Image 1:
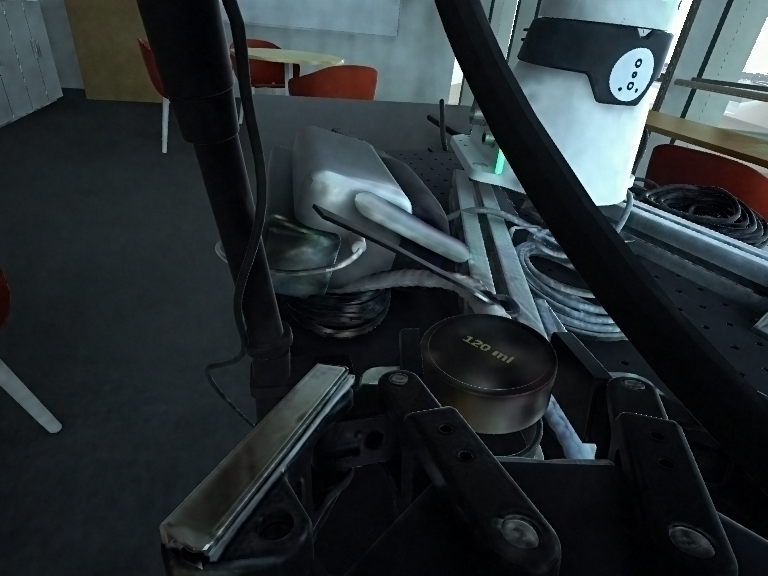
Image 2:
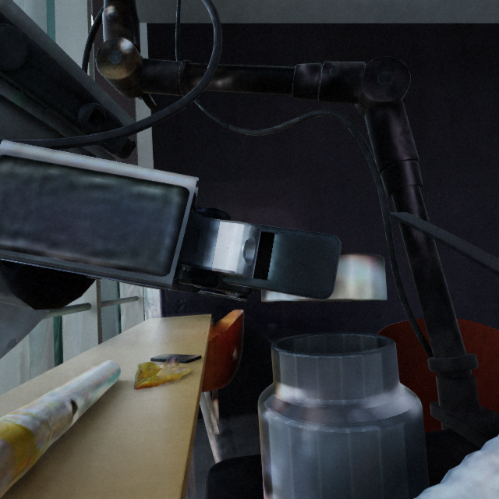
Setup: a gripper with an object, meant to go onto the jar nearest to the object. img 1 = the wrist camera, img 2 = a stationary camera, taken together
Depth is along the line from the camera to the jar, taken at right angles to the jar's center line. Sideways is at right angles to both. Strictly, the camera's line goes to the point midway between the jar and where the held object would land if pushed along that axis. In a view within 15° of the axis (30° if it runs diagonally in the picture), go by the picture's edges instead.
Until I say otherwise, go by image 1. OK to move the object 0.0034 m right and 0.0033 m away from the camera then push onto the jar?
Not yet. Tilt the object's upper end 5° right, pivoting on its leading end. Then make that move, and guide it straight on.
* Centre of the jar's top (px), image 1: (484, 410)
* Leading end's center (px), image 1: (482, 384)
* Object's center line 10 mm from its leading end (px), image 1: (485, 363)
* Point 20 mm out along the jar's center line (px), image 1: (496, 372)
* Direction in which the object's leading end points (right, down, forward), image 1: [-0.01, 0.88, 0.47]
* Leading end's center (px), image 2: (321, 301)
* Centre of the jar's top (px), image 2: (330, 340)
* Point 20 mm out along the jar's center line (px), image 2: (325, 288)
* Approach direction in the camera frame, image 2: [0.07, 0.99, -0.09]
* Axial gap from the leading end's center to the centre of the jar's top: 0.0150 m
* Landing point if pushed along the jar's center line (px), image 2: (325, 339)
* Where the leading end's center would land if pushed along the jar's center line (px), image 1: (474, 413)
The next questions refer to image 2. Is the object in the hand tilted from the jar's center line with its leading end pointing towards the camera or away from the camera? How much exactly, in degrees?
4° towards
